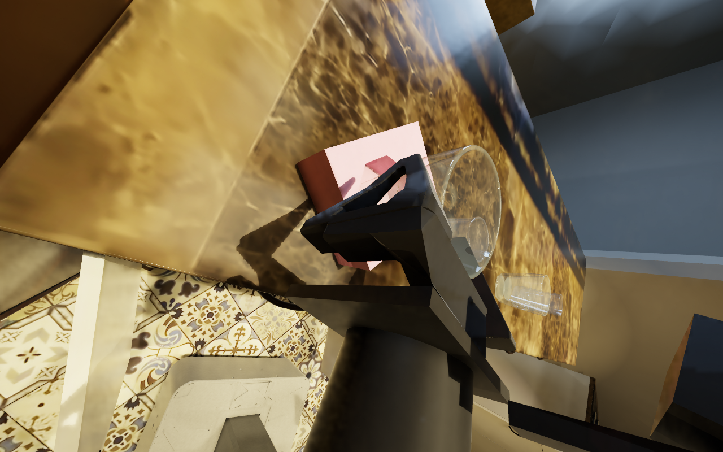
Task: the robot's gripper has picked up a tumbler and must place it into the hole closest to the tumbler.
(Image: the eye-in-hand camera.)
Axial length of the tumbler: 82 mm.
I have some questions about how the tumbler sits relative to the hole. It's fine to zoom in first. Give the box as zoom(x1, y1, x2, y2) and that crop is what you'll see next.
zoom(260, 90, 490, 320)
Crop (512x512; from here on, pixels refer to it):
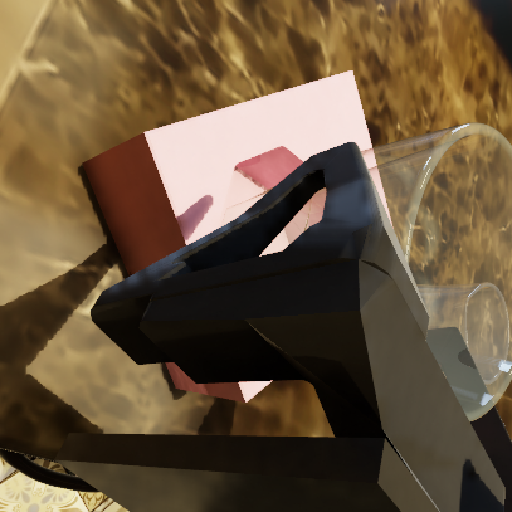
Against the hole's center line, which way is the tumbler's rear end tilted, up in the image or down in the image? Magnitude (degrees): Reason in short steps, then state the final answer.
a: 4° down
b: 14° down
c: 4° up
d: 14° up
Leading end at x=267, y=270
50 mm back along its center line: x=380, y=273
If it were straight, that would be at x=380, y=261
The difference has a component of 11.8 px down in the image
At about 3.18 px/mm, that's 11.8 / 3.18 = 3.7 mm
Its rear end leans asin(3.7 / 50) = 4° that way, so its leading end points up in the image
=> a
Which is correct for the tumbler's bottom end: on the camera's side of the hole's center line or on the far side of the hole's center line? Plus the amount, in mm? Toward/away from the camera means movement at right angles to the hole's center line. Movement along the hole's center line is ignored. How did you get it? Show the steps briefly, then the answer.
Leading end at x=267, y=270, hole at x=286, y=237
Gap along the axis ≈ 2.8 mm
Pushed straight in, it lands at x=262, y=271
Its miss has a component of 27.6 px towards the camera
Scale that way ≈ 1.73 px/mm
Offset = 27.6 / 1.73 = 16.0 mm
=> 16.0 mm to the camera's side
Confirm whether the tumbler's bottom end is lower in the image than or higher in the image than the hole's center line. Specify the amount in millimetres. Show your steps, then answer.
Leading end at x=267, y=270, hole at x=286, y=237
Gap along the axis ≈ 2.8 mm
Pushed straight in, it lands at x=262, y=271
Its miss has a component of 30.2 px down in the image
Scale that way ≈ 2.5 px/mm
Offset = 30.2 / 2.5 = 12.1 mm
=> 12.1 mm lower
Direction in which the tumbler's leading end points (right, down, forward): [-0.65, -0.07, 0.76]
